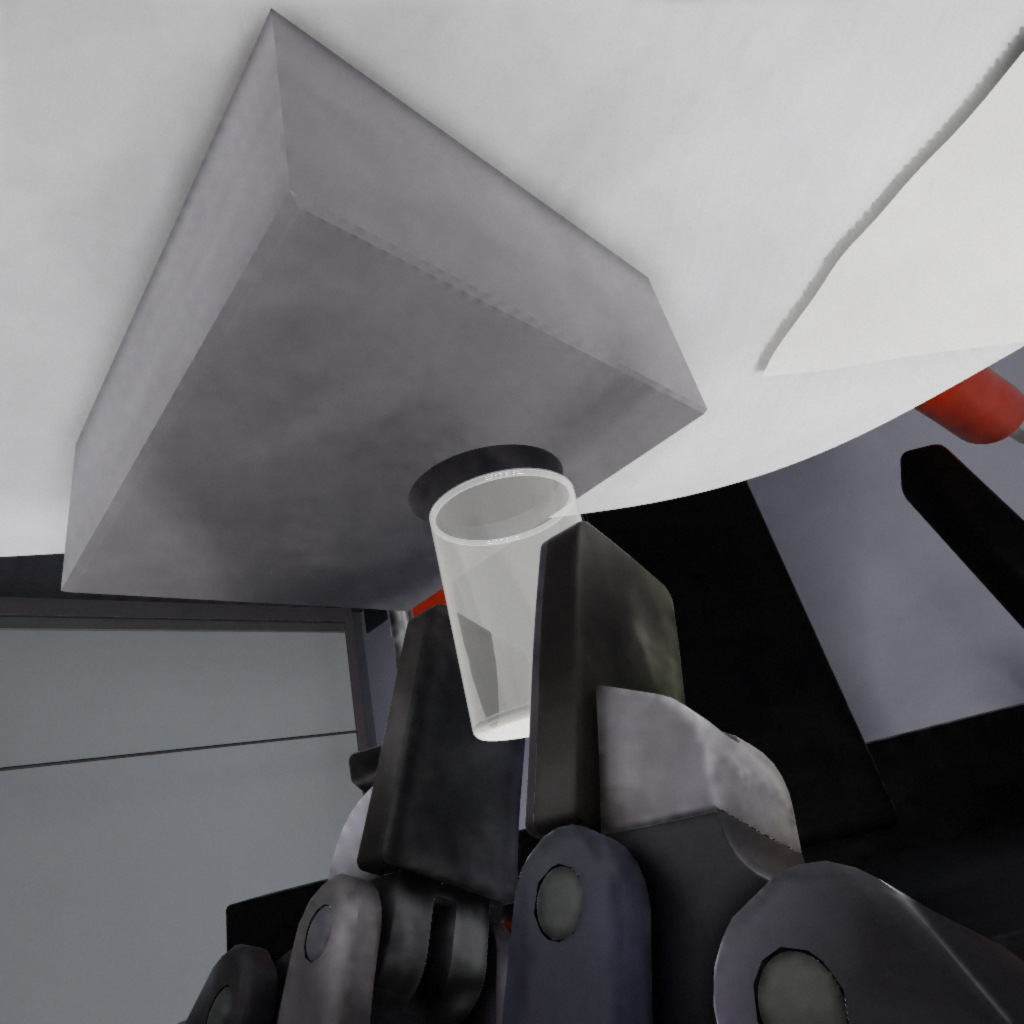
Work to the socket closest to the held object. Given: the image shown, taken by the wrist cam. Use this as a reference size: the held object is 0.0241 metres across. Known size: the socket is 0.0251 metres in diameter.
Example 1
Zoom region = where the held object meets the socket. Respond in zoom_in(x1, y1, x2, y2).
zoom_in(370, 390, 660, 680)
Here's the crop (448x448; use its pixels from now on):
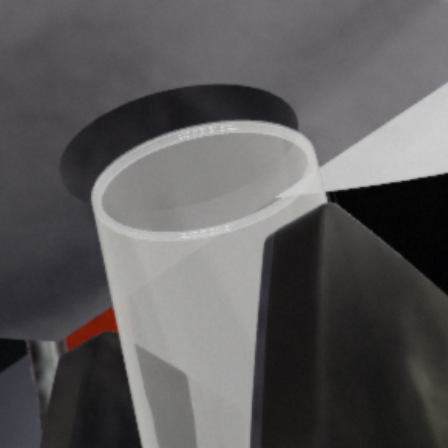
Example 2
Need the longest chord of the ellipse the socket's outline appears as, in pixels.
243 px
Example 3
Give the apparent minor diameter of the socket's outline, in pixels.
117 px
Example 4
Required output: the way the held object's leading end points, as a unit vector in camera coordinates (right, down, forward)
[-0.21, -0.87, 0.45]
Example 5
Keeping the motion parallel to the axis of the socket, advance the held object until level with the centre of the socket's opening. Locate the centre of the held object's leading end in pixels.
(200, 165)
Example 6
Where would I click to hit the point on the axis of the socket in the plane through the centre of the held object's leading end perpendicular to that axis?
(184, 172)
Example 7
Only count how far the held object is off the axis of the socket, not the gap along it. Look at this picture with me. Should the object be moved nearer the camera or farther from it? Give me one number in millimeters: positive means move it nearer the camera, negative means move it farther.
+3.4 mm
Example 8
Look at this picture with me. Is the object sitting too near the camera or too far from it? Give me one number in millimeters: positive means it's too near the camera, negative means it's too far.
-3.4 mm
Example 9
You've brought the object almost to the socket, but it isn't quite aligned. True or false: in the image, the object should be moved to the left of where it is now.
True
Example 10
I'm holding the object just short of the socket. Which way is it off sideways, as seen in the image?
Right.
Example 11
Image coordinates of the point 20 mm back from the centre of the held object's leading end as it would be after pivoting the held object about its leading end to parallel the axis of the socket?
(249, 362)
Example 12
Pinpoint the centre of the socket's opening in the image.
(180, 154)
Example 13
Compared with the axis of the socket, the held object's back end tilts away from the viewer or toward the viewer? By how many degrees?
toward, 1 degree
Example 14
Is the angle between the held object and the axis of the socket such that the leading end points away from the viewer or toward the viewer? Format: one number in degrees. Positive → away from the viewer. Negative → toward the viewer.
1
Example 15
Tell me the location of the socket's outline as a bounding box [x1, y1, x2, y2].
[59, 84, 298, 211]
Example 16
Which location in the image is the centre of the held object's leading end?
(204, 182)
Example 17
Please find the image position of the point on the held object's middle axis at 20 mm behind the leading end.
(246, 362)
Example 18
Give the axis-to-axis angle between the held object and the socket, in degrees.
1 degree
